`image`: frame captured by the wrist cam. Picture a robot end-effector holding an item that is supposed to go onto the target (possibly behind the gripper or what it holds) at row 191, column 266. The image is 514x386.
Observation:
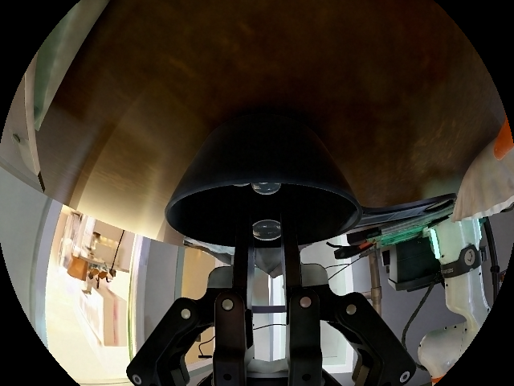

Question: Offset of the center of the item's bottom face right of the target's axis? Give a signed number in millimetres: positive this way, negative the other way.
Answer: 0.0

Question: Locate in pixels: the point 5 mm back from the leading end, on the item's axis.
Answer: x=267, y=232

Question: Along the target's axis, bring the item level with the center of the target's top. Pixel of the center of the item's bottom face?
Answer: x=266, y=191

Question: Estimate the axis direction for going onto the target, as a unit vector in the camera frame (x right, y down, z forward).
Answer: [0.00, -0.88, 0.47]

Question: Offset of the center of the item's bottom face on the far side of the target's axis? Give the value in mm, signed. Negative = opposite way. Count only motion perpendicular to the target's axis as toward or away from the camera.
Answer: -0.2

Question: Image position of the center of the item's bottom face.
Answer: x=267, y=224

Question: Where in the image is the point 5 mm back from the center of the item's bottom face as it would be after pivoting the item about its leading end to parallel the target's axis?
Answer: x=267, y=232
